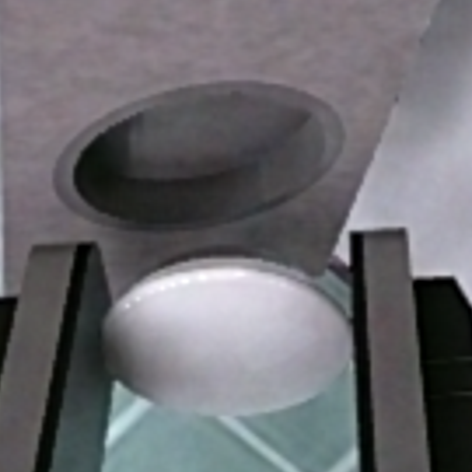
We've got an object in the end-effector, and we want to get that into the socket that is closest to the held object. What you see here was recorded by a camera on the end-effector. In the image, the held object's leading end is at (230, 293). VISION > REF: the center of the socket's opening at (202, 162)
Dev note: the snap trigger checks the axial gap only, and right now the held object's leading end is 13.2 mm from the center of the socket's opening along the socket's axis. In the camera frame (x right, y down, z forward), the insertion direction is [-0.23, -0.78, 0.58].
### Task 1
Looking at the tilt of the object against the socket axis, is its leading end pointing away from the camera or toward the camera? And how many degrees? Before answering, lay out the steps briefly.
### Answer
If it were straight, the object would be seen about 67° from end-on
It's seen about 56° from end-on
Its rear end leans 67 - 56 = 11° toward the camera, so its leading end points away from the camera
=> 11 deg away
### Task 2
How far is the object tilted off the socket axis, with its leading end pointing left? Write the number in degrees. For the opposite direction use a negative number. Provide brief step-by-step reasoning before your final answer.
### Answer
Leading end at (230, 293)
10 mm back along its center line: (226, 368)
If it were straight, that would be at (244, 374)
The difference has a component of 16.2 px left
At about 8.91 px/mm, that's 16.2 / 8.91 = 1.8 mm
Its rear end leans asin(1.8 / 10) = 10° that way, so its leading end points right
=> -10
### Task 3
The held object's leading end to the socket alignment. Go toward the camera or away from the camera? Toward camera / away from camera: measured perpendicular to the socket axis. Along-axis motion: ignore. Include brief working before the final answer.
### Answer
Leading end at (230, 293), socket at (202, 162)
Gap along the axis ≈ 13.2 mm
Pushed straight in, it lands at (213, 194)
Its miss has a component of 33.6 px away from the camera
Scale that way ≈ 3.9 px/mm
Offset = 33.6 / 3.9 = 8.6 mm
=> Toward
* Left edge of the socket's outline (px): (74, 187)
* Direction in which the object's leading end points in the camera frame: [-0.05, -0.67, 0.74]
